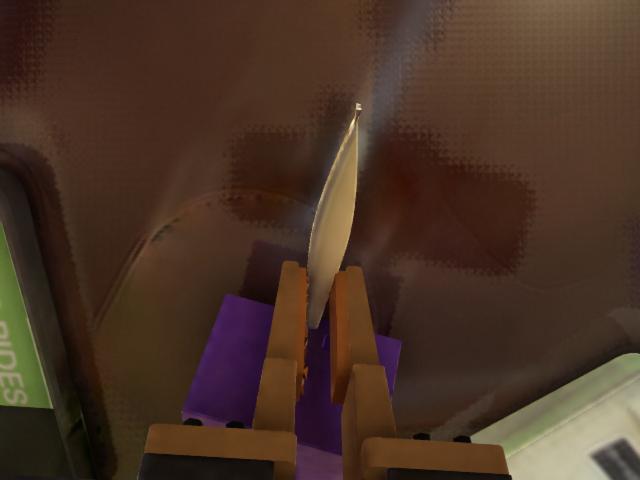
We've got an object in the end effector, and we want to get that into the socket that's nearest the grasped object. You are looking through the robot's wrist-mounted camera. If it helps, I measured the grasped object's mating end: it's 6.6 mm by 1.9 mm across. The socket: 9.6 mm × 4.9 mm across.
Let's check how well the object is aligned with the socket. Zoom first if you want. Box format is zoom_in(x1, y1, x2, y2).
zoom_in(220, 220, 390, 390)
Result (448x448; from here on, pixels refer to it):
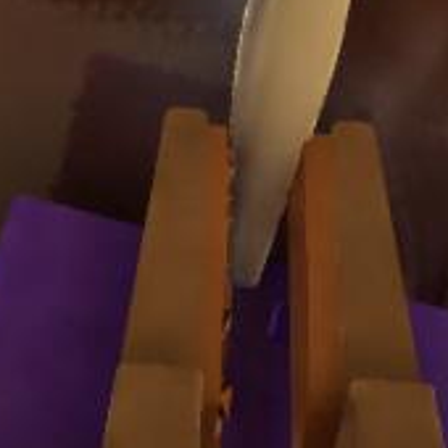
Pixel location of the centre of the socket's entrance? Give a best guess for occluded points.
(314, 331)
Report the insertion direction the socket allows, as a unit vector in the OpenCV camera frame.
[-0.13, 0.58, 0.81]
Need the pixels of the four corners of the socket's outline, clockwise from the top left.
(276, 300), (361, 323), (352, 363), (266, 339)
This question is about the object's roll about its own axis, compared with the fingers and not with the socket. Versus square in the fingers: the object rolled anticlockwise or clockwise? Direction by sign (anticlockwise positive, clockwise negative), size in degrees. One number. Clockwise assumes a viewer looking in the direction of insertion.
-2
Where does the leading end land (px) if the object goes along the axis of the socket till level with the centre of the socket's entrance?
(233, 294)
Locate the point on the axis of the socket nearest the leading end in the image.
(318, 318)
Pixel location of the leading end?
(236, 280)
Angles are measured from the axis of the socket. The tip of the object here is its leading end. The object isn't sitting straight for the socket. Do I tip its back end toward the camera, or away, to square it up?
Toward
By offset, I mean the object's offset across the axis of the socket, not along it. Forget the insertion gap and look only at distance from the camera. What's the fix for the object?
Move it toward the camera.
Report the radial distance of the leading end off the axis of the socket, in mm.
9.8 mm
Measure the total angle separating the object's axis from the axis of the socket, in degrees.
18 deg
